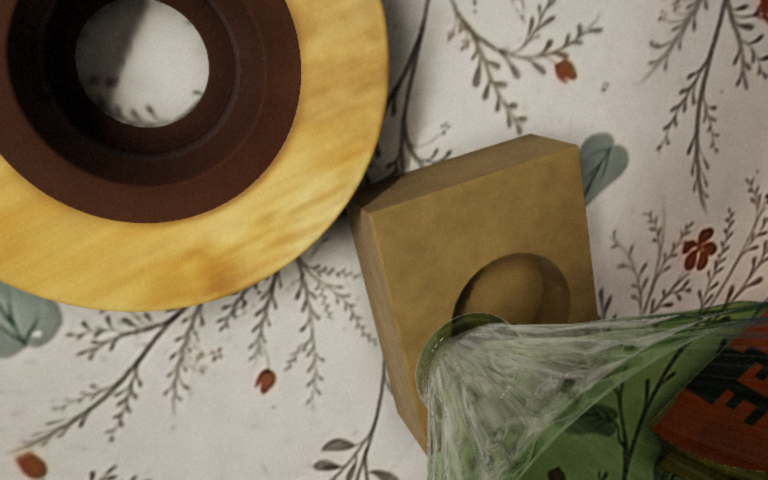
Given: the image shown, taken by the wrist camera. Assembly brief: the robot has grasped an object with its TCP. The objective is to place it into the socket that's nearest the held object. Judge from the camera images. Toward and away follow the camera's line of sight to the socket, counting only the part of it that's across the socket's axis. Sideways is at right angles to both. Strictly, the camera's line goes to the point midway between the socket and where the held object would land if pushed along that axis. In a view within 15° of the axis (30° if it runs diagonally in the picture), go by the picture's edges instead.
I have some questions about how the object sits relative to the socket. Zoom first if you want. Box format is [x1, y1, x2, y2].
[240, 50, 670, 480]
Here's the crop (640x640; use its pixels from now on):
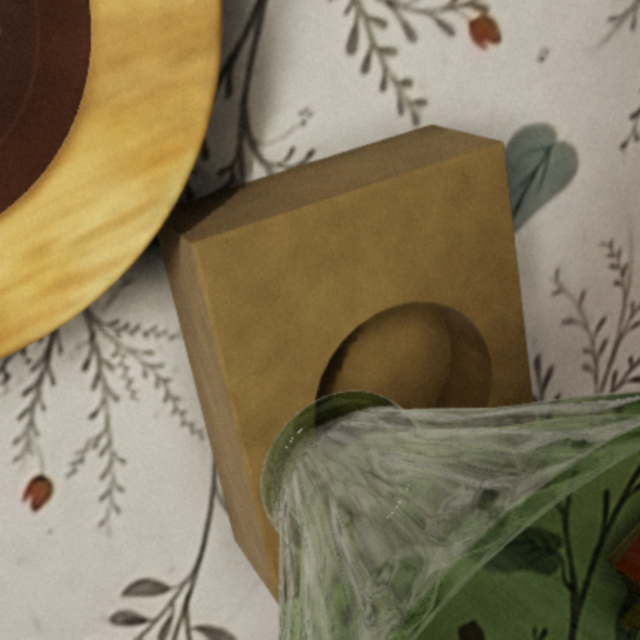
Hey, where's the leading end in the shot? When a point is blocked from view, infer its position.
(339, 469)
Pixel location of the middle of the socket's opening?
(405, 397)
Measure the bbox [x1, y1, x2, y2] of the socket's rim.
[315, 301, 491, 488]
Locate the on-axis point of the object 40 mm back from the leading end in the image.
(471, 601)
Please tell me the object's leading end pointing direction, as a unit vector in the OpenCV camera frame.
[-0.33, -0.27, 0.91]
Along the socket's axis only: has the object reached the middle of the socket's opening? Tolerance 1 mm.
No
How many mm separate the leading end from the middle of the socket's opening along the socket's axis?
5 mm
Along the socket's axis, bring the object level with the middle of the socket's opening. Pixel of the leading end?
(326, 456)
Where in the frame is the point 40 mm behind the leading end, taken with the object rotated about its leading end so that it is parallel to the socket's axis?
(471, 602)
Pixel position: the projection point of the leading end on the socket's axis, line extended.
(421, 409)
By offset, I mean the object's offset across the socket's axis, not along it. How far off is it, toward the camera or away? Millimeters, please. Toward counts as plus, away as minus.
+5 mm
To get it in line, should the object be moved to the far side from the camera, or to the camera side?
To the far side from the camera, 5 mm.
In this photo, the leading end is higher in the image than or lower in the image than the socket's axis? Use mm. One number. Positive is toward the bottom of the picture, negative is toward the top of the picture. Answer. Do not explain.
17
